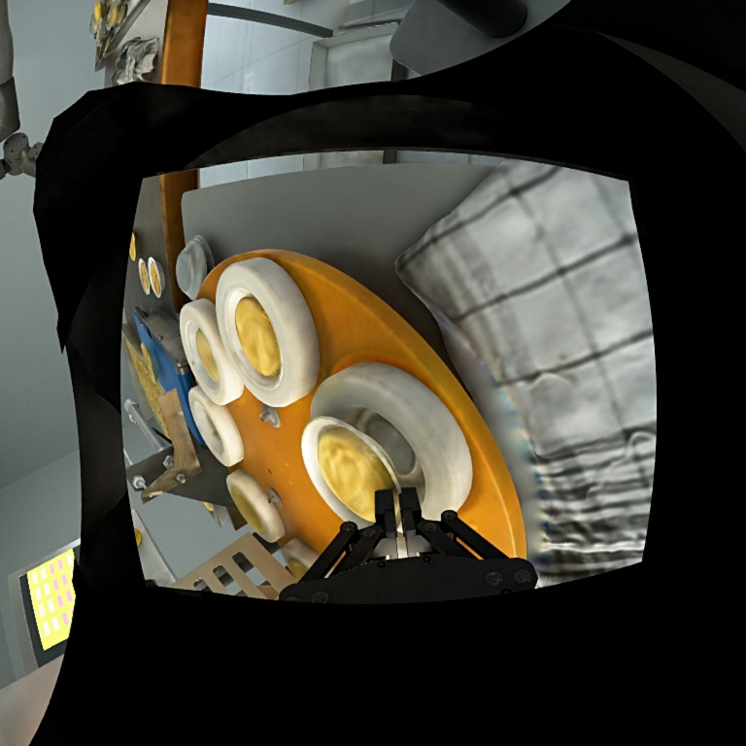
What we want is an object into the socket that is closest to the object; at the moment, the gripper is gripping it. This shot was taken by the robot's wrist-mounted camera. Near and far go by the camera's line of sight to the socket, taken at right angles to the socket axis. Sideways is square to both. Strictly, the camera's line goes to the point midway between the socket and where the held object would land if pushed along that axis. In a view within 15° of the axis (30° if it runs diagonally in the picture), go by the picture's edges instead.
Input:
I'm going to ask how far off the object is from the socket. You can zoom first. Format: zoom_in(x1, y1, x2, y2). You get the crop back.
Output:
zoom_in(290, 360, 480, 550)
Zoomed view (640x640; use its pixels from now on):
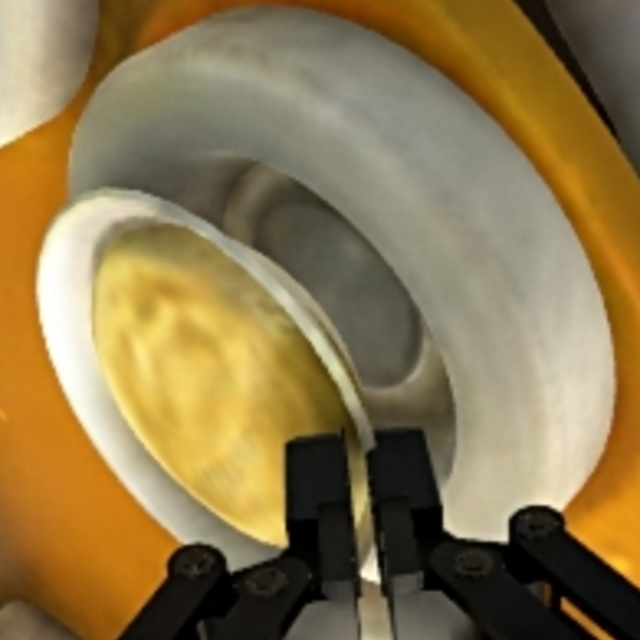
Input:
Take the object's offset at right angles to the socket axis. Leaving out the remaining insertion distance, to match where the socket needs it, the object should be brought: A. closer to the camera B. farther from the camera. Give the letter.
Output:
A
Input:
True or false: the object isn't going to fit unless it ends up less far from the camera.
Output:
True
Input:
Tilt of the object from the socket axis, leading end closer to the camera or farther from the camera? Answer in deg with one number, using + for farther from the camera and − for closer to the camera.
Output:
2
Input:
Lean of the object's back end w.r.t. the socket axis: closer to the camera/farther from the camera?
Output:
closer
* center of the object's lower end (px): (253, 361)
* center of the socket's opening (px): (277, 347)
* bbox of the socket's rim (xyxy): [131, 152, 455, 520]
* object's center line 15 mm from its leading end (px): (190, 408)
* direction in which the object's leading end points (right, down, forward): [0.65, -0.34, 0.68]
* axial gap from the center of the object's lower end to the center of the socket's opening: 0.2 cm
